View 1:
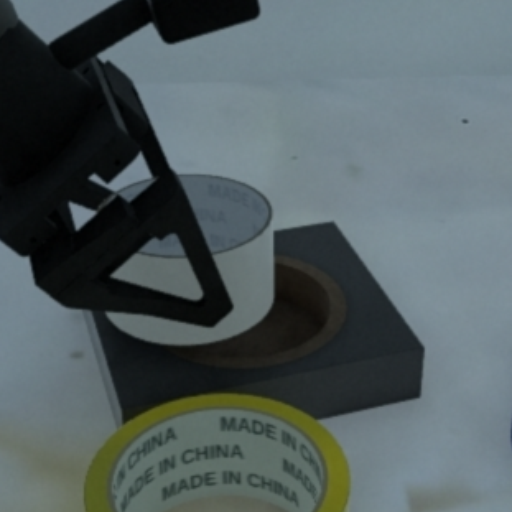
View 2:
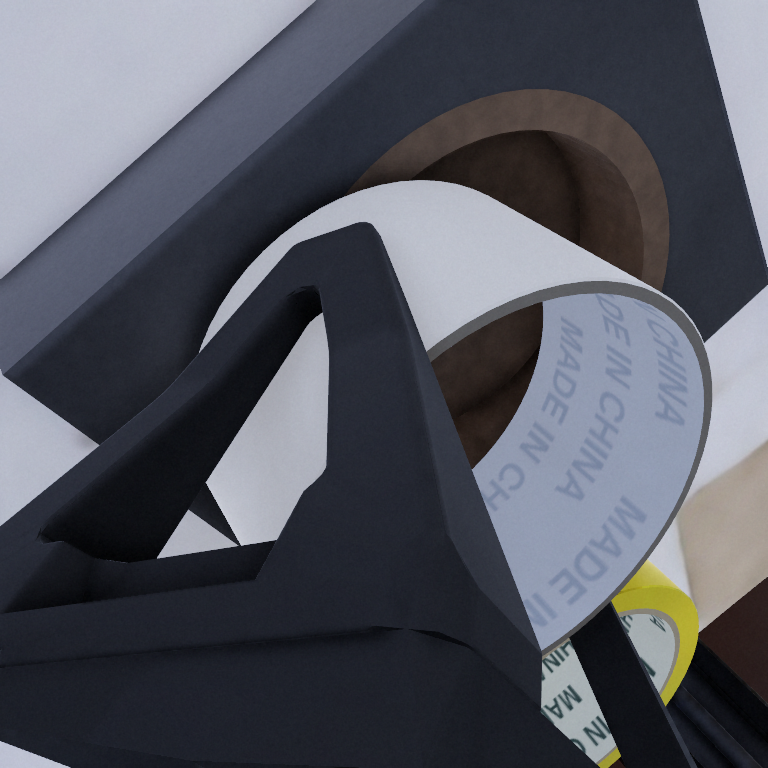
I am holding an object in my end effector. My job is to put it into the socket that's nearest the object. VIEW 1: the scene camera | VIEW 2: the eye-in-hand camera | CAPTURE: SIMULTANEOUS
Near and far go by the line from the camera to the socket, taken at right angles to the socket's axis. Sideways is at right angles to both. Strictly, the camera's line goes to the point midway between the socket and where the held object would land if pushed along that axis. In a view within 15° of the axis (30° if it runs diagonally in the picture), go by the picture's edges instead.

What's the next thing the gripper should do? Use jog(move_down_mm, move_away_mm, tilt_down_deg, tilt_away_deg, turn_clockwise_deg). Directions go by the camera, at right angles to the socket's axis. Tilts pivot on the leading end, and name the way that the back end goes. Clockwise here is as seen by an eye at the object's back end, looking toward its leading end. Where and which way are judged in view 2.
jog(-22.2, 15.2, 0, 1, 0)
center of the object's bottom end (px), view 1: (189, 296)
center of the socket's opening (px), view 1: (245, 305)
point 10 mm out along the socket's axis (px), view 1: (244, 288)
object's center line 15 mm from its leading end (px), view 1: (187, 269)
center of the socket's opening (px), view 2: (491, 326)
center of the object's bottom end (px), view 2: (387, 379)
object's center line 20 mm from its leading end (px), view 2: (439, 431)
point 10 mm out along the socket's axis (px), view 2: (519, 348)
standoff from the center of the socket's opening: 3.0 mm
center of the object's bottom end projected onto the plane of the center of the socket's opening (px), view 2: (380, 372)
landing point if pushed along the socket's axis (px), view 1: (189, 301)

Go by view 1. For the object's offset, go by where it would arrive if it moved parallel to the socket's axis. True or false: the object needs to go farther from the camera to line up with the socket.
False

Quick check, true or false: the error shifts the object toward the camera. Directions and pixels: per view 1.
False

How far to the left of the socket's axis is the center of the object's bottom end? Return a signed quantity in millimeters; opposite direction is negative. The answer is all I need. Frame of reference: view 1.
26.2
